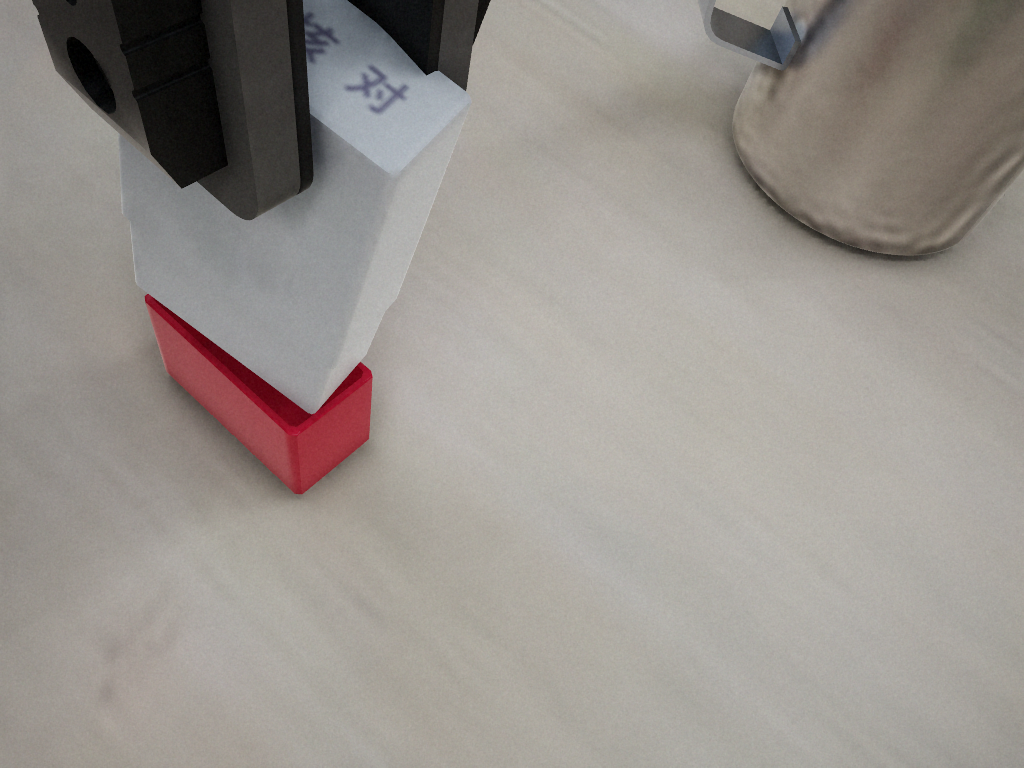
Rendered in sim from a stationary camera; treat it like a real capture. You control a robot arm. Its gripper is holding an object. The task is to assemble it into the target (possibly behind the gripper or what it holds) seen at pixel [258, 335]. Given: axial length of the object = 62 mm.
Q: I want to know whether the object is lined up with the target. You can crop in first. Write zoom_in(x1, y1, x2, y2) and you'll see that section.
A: zoom_in(0, 130, 480, 610)
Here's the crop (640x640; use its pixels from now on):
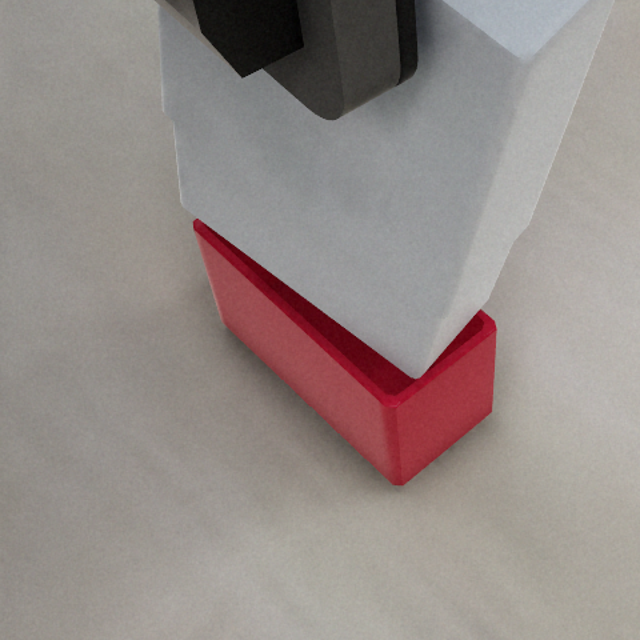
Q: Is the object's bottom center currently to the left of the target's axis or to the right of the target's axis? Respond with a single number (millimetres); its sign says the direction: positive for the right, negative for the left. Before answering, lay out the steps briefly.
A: Bottom at (339, 250), target at (344, 273)
Gap along the axis ≈ 5.2 mm
Pushed straight in, it lands at (343, 275)
Its miss has a component of 1.1 px to the left
Scale that way ≈ 8.42 px/mm
Offset = 1.1 / 8.42 = 0.1 mm
Final answer: -0.1
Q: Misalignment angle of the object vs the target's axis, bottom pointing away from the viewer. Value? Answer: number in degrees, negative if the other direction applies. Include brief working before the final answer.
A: If it were straight, the object would be seen about 37° from end-on
It's seen about 27° from end-on
Its top leans 37 - 27 = 10° toward the viewer, so its bottom points away from the viewer
Final answer: 10
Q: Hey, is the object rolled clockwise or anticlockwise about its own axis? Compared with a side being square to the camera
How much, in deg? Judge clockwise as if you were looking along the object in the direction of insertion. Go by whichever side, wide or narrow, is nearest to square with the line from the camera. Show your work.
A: Across its bottom, its midline runs from (223, 163) to (455, 337)
Square to the camera, that would run from (185, 225) to (483, 274)
So it's rolled about 32° clockwise
Final answer: 32° clockwise
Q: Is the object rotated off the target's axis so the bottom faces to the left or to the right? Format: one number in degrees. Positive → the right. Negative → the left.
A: -7
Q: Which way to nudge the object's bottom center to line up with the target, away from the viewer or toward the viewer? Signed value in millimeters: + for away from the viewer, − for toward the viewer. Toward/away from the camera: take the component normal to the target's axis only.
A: 0.3
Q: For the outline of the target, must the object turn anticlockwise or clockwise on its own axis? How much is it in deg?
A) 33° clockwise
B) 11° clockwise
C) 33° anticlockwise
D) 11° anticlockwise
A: B
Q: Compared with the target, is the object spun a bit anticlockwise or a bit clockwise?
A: anticlockwise
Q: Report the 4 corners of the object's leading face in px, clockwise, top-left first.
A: (177, 203), (266, 125), (492, 294), (416, 381)
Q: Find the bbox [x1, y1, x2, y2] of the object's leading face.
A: [177, 125, 492, 381]
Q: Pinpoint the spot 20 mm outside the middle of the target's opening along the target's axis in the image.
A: (329, 165)
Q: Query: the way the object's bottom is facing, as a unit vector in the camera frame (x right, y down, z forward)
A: [-0.33, 0.39, 0.86]
